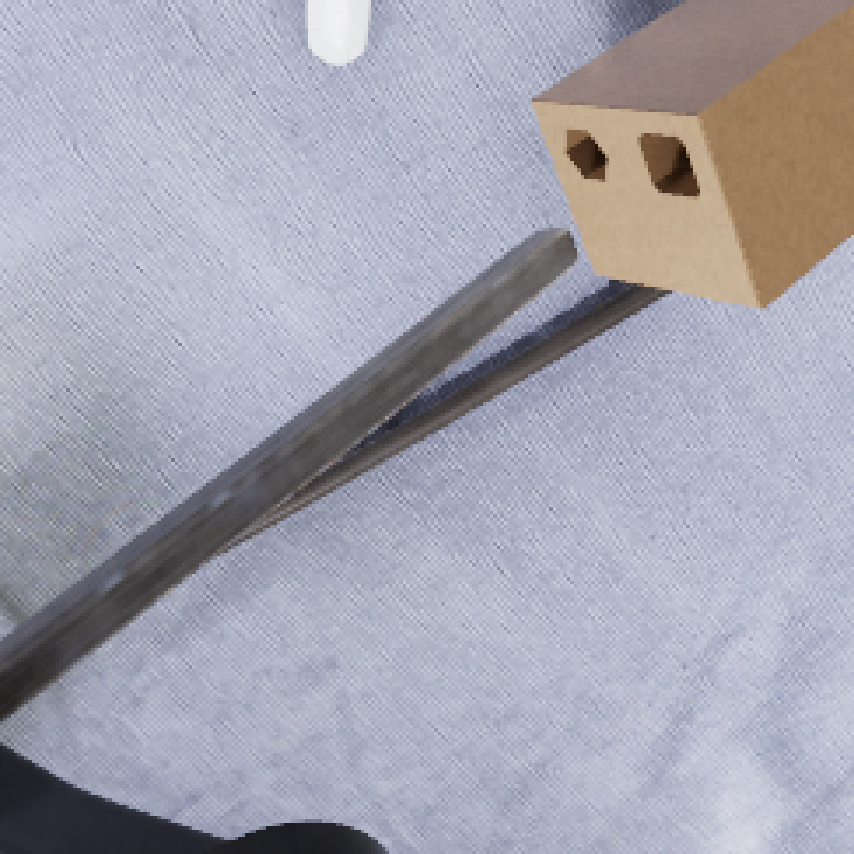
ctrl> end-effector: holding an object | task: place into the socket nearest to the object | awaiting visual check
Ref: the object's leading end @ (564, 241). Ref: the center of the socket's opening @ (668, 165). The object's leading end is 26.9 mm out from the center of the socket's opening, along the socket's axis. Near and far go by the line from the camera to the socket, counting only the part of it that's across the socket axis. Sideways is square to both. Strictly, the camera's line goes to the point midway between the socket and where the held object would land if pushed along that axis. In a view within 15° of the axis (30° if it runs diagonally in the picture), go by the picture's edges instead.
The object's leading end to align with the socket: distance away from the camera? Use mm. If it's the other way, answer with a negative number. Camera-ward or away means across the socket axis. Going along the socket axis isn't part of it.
6.6

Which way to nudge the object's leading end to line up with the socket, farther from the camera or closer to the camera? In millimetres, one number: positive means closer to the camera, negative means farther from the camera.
-6.6

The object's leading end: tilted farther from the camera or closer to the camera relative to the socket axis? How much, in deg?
Farther, 12.3°

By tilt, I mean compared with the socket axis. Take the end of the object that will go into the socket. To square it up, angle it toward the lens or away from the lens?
Toward the lens

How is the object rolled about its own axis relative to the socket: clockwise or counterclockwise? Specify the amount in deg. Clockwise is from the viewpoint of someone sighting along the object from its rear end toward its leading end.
Unclear from this view: probably between 7.0° clockwise and 30.0° counterclockwise. A closer look or another angle would help.
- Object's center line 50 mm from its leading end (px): (327, 428)
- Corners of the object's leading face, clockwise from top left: (543, 224), (572, 222), (586, 257), (556, 259)
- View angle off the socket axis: 55.1°
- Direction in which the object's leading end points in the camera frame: [0.59, -0.40, 0.70]
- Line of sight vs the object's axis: 47.4°
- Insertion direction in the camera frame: [0.72, -0.45, 0.53]
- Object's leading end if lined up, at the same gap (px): (544, 253)
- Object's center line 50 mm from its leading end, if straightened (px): (288, 435)
